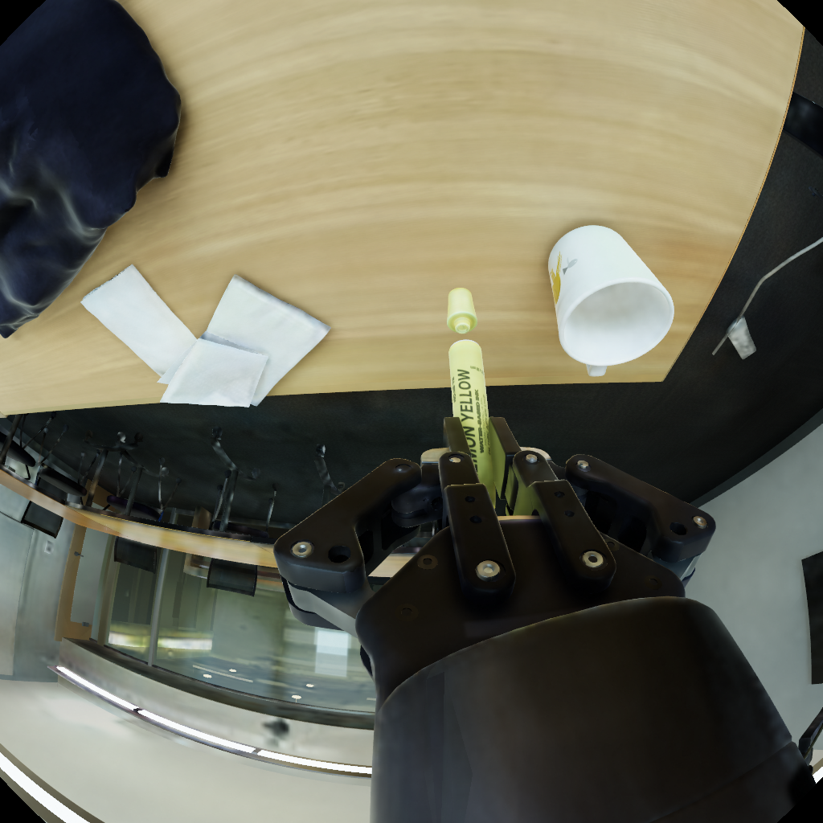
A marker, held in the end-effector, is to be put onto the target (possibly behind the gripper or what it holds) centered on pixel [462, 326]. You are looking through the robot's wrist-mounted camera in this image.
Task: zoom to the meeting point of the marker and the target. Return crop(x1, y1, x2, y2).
crop(410, 290, 530, 410)
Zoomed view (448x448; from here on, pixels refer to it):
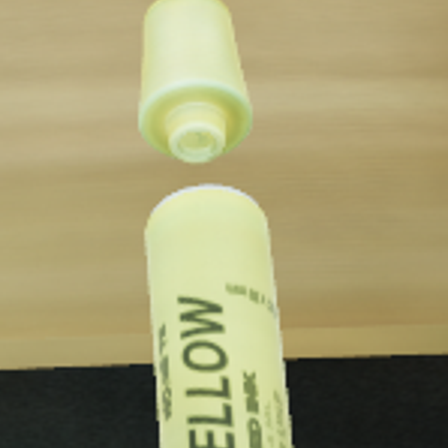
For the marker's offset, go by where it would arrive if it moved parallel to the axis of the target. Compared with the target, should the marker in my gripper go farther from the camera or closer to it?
It should go farther from the camera.
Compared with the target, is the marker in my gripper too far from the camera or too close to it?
It's too close to the camera.
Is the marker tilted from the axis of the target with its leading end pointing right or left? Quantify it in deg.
left, 1 degree
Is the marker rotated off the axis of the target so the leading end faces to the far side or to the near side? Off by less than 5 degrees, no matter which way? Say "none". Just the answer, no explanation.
none
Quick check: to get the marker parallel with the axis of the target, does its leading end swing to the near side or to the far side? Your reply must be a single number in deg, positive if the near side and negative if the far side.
+1
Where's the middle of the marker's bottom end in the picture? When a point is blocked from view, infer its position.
(205, 224)
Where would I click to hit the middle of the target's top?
(196, 137)
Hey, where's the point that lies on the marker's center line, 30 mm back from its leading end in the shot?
(221, 386)
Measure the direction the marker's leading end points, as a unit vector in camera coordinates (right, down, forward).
[0.01, -0.84, 0.55]
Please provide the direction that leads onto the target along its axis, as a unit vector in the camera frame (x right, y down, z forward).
[0.03, -0.85, 0.52]
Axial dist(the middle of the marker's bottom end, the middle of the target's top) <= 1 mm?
no
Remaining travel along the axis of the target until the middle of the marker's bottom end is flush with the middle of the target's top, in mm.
20.6 mm
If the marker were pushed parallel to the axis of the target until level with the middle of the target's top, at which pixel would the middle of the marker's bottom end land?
(198, 126)
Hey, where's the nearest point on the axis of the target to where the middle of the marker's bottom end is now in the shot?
(204, 234)
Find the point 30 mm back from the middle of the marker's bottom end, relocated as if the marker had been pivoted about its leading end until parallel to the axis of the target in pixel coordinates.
(216, 389)
